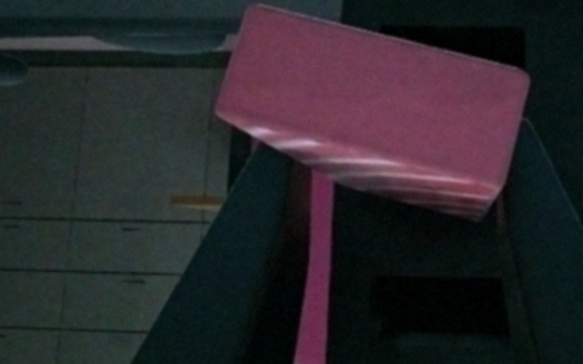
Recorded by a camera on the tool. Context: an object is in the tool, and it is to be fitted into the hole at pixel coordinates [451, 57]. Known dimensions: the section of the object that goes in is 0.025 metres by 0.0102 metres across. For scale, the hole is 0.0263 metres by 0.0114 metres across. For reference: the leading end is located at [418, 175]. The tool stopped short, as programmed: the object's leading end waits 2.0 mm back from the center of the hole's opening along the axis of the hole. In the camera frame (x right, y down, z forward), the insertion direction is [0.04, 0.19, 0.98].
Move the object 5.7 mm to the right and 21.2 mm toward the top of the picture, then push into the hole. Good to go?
No. Turn the object 13° anticlockwise, as seen from its back end. Then make that move, and slide it straight in.
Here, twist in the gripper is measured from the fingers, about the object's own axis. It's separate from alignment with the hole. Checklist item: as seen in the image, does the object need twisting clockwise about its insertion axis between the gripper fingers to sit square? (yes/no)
No
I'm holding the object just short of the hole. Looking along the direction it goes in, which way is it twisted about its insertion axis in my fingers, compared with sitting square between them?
Clockwise
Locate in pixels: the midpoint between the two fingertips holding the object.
[412, 129]
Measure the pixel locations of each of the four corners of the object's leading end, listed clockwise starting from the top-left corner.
[356, 128], [496, 164], [482, 222], [340, 185]
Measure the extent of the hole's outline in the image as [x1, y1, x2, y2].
[377, 25, 525, 89]
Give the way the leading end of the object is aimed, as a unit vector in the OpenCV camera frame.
[0.04, 0.19, 0.98]
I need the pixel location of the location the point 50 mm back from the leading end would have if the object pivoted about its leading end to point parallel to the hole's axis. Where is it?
[393, 135]
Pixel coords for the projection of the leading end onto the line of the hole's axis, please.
[451, 54]
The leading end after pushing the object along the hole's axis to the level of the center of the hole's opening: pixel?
[419, 176]
